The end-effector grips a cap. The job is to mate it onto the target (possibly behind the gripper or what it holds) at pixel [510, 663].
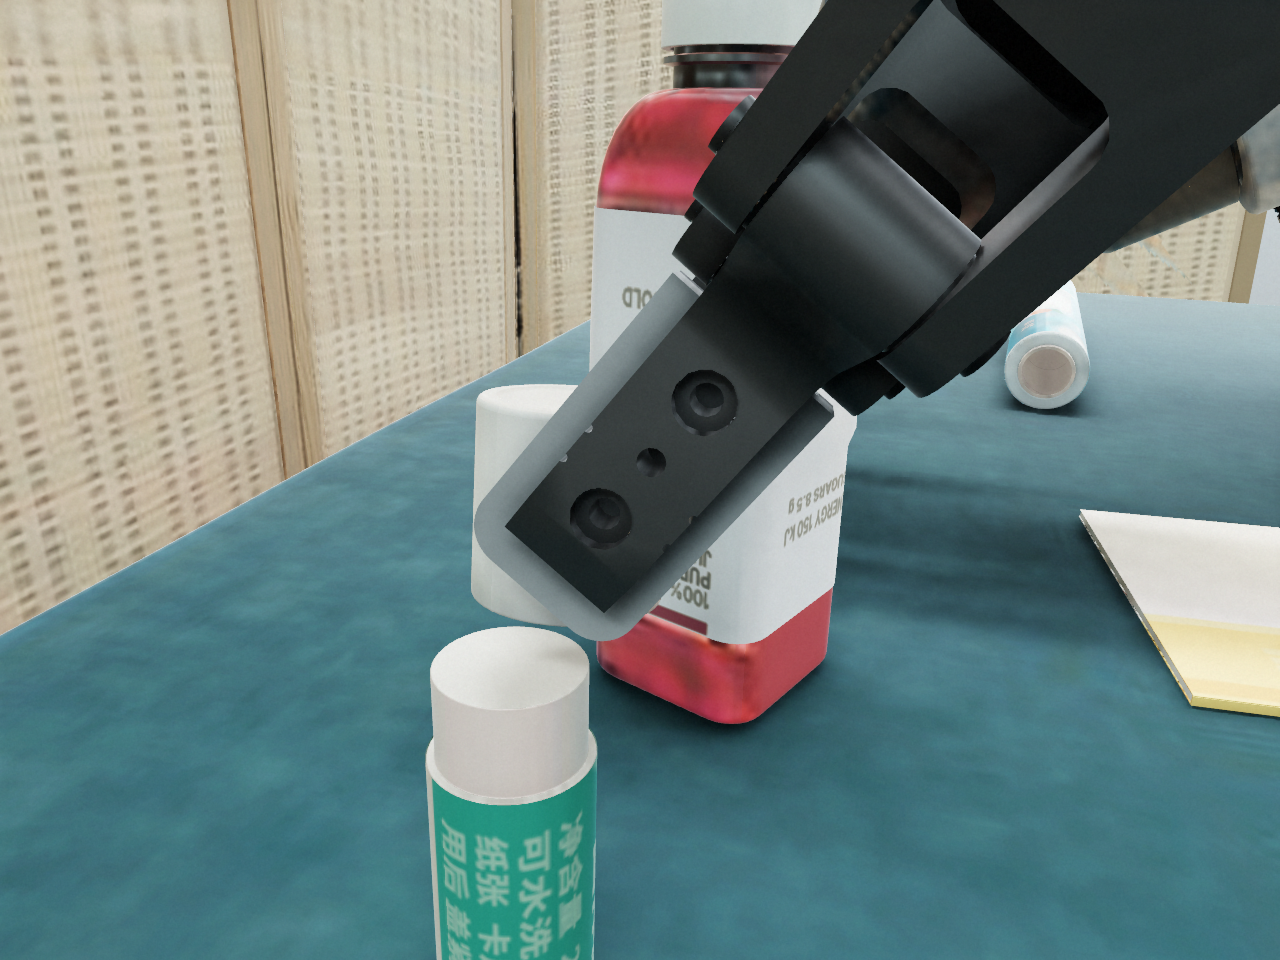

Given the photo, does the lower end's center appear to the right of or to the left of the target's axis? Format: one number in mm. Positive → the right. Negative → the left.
8
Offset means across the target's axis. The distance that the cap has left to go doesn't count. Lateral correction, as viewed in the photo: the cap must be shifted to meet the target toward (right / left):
Left
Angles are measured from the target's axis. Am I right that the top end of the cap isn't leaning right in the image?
No
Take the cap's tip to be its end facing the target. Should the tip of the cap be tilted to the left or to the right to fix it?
The tip should be tilted to the right.
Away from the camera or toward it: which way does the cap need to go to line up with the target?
away
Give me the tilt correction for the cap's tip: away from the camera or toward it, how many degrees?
Away from the camera, 7°
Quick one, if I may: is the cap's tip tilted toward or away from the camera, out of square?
Toward
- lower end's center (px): (566, 591)
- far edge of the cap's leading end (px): (563, 561)
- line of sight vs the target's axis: 59°
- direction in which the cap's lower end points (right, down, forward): [-0.07, 0.97, 0.23]
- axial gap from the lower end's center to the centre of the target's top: 12 mm
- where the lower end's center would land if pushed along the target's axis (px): (567, 671)
